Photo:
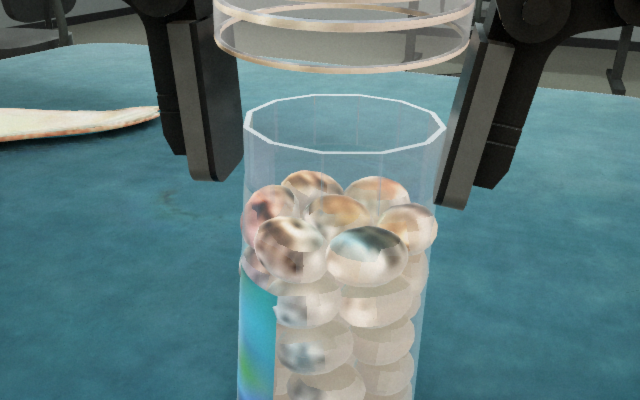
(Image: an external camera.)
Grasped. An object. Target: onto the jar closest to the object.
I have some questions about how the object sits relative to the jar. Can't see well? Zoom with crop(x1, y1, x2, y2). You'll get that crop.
crop(90, 0, 460, 370)
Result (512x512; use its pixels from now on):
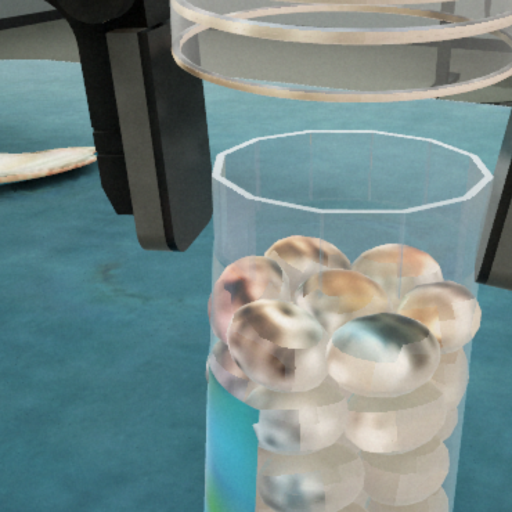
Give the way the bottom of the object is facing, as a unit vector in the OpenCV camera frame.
[-0.01, 0.86, 0.51]
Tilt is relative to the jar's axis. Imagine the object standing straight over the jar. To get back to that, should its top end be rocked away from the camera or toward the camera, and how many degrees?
Away from the camera, 5 degrees.
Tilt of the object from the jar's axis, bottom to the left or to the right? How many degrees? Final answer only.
0°
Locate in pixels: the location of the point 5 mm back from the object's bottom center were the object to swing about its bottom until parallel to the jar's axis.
(348, 15)
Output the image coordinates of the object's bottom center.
(347, 48)
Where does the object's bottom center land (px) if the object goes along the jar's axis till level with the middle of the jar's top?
(343, 173)
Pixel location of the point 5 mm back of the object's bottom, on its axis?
(347, 16)
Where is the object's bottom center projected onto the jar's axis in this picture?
(354, 44)
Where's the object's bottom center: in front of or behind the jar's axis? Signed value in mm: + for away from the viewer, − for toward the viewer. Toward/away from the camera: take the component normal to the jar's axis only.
-4.7
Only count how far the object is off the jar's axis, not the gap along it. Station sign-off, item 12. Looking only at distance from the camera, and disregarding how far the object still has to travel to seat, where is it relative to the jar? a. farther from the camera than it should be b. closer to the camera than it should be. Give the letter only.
b
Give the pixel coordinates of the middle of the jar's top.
(350, 165)
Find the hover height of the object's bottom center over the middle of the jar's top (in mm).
20.7 mm
